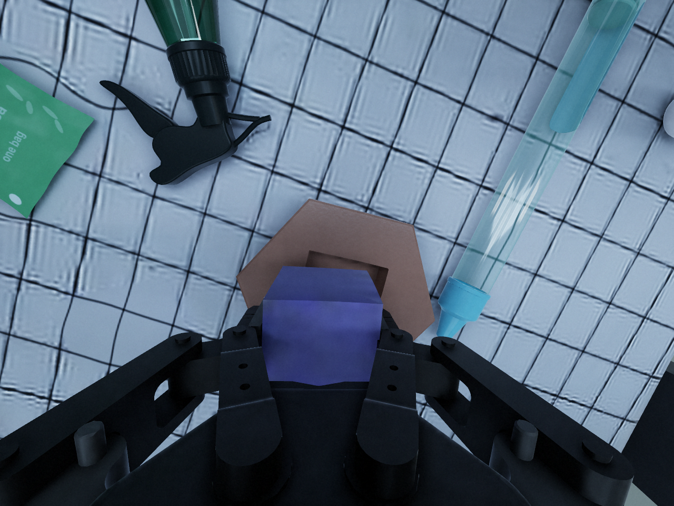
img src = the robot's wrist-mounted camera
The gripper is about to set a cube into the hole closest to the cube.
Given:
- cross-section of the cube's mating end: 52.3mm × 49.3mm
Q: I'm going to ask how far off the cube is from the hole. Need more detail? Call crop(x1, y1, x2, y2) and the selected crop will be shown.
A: crop(240, 180, 490, 430)
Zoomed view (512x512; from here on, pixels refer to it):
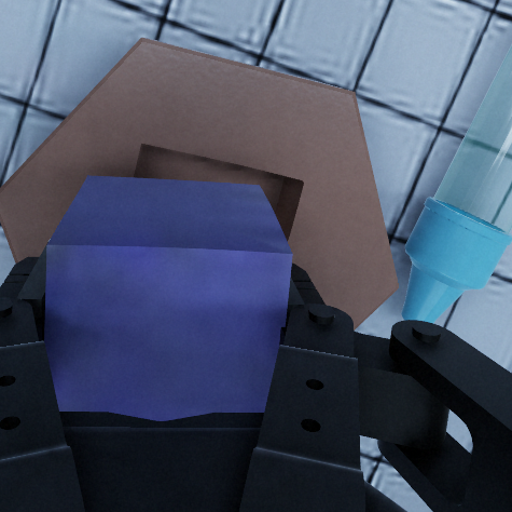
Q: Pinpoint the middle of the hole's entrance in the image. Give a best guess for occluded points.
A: (202, 244)
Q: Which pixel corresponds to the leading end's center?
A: (169, 264)
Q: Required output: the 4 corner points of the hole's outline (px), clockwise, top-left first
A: (141, 141), (305, 180), (259, 339), (102, 307)
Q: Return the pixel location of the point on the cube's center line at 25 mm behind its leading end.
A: (170, 306)
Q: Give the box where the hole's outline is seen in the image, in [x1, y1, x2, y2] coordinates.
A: [102, 141, 305, 339]
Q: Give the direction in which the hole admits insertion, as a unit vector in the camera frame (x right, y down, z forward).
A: [-0.06, -0.19, 0.98]
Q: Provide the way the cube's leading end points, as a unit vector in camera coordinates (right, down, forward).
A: [-0.06, -0.22, 0.97]
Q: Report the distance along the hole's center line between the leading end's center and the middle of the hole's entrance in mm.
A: 21.4 mm
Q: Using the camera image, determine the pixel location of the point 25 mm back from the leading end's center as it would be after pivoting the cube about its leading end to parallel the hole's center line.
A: (170, 302)
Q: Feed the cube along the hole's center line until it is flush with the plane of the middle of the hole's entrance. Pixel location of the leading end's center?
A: (168, 239)
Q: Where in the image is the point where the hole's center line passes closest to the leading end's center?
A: (207, 270)
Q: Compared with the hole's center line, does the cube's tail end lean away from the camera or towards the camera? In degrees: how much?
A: 2° away
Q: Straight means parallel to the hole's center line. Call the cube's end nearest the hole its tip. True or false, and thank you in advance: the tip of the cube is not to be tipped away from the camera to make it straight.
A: False
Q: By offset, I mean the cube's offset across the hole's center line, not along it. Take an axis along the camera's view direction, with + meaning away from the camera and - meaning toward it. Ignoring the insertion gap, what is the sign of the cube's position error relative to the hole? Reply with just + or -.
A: -
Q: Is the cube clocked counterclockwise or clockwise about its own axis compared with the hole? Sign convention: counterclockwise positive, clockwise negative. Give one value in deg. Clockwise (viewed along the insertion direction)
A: 10
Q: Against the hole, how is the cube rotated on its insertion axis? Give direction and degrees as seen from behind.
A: Anticlockwise 10°
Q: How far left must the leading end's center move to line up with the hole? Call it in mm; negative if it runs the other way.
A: -11.0
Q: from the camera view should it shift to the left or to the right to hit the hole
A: to the right
